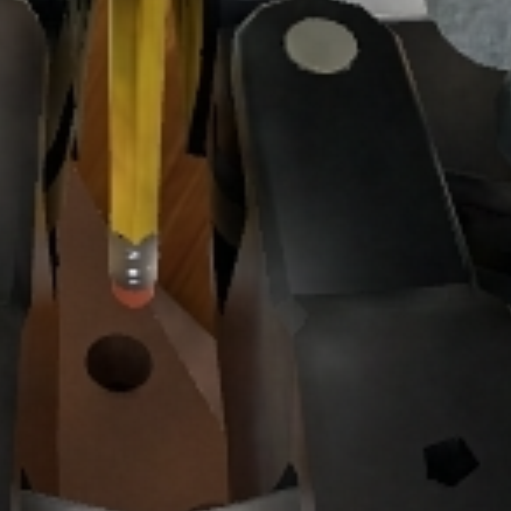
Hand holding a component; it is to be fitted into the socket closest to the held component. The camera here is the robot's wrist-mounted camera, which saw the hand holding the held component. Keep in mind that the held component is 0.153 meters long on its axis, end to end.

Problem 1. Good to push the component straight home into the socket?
Not yet. Shift the component 2 mm left and 6 mm away from the camera. Then push it straight in.
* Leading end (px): [132, 291]
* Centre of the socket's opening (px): [119, 362]
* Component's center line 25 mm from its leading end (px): [134, 194]
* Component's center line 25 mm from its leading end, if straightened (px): [135, 193]
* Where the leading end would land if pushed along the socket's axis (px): [130, 388]
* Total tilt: 0.7°
